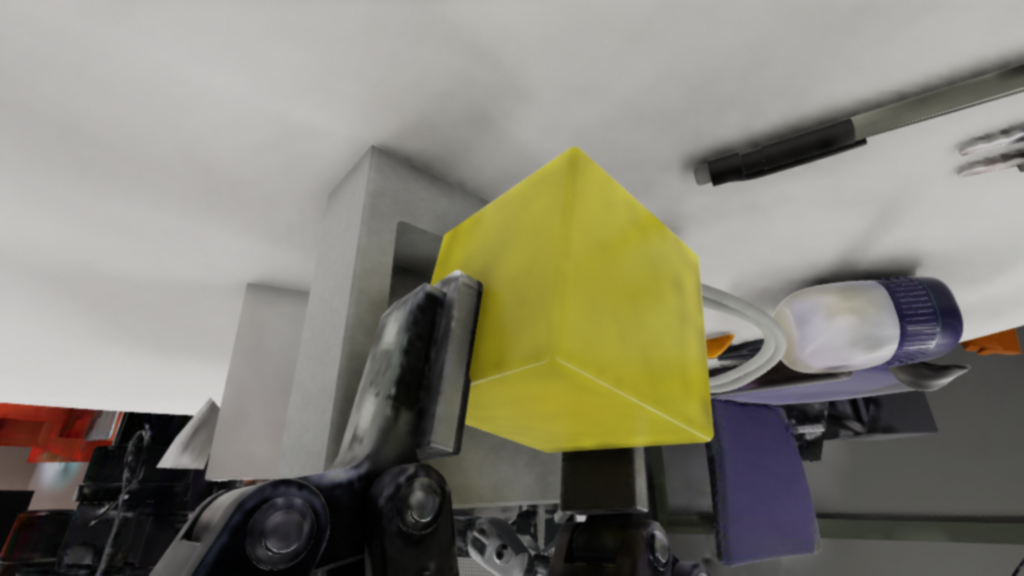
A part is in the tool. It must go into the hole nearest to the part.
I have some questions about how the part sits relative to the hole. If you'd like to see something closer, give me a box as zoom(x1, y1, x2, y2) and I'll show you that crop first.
zoom(270, 0, 820, 550)
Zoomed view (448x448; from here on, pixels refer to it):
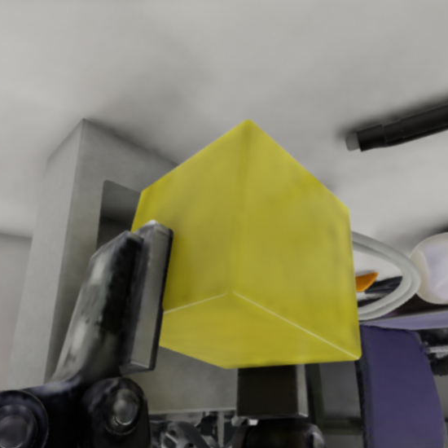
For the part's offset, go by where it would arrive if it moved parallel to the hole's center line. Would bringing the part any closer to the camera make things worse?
Yes
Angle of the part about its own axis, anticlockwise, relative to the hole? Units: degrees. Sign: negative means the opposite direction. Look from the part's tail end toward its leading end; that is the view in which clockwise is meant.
-11.6
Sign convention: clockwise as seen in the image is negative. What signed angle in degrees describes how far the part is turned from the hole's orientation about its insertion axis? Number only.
-11.6
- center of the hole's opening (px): [155, 254]
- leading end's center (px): [183, 280]
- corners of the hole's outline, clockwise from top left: [103, 178], [202, 216], [203, 325], [89, 309]
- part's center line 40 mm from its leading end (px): [276, 248]
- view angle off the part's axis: 41.8°
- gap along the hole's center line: 18.7 mm
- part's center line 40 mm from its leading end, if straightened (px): [276, 249]
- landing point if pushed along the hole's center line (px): [152, 290]
